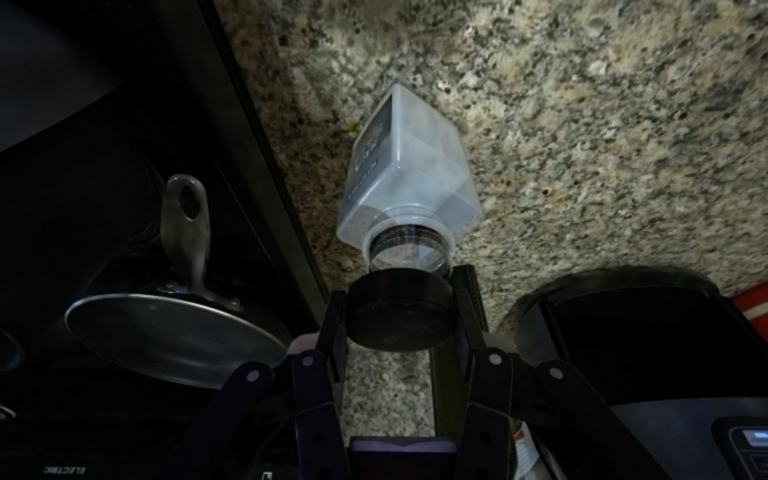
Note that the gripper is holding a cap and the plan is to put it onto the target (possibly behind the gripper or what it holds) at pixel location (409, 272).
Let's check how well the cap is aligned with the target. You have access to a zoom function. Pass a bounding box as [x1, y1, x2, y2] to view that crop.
[290, 230, 470, 410]
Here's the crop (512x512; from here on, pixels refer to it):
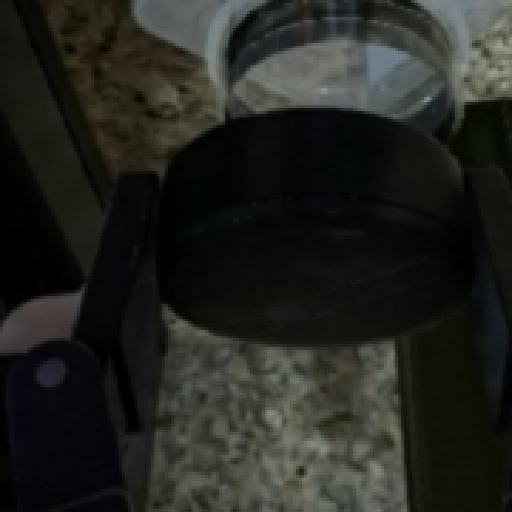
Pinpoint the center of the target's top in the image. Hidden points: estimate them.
(339, 119)
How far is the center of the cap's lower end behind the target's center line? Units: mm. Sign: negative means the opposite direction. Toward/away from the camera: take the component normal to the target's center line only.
-1.1
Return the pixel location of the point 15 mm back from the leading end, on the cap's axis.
(313, 268)
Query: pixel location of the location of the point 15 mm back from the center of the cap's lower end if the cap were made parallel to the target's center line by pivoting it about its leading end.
(312, 266)
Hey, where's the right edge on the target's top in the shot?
(464, 118)
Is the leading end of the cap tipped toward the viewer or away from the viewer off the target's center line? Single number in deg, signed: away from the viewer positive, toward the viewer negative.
-3
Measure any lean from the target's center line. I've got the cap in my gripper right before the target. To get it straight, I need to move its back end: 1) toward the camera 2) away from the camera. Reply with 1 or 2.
1
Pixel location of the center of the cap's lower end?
(312, 191)
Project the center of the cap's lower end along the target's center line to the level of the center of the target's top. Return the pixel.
(311, 116)
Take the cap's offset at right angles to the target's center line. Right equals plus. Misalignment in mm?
-5.5 mm
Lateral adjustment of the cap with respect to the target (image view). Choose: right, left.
Right
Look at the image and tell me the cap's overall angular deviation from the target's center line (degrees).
3 deg
